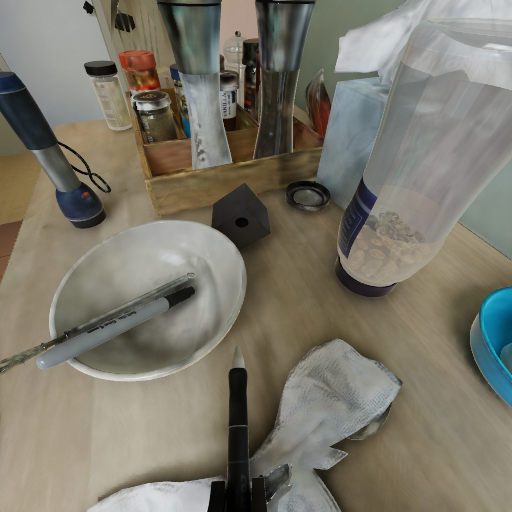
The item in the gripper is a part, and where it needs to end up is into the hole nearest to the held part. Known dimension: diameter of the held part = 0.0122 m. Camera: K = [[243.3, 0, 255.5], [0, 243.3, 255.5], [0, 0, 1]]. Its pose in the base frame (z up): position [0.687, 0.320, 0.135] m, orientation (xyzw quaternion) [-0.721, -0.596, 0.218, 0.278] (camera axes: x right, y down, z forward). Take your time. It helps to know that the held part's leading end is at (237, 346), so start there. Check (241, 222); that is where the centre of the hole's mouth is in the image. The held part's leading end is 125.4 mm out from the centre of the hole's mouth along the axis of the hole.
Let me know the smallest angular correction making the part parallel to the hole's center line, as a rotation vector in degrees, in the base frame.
[0, 0, 0]
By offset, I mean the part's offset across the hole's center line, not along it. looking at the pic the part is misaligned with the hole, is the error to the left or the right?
to the left
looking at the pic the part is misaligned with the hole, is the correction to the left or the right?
to the right
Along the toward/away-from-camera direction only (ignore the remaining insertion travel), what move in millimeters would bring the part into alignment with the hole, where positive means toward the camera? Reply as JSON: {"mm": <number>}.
{"mm": 3}
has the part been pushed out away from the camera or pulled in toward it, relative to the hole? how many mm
pushed out away from the camera, 3 mm
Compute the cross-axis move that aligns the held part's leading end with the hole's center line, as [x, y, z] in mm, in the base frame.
[0.8, 5.7, 2.5]
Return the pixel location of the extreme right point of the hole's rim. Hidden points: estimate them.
(248, 222)
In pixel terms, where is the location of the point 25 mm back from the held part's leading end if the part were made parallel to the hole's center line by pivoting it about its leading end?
(238, 387)
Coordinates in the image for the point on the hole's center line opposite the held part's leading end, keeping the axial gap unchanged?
(246, 344)
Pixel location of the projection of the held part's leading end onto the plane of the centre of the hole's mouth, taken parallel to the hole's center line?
(236, 224)
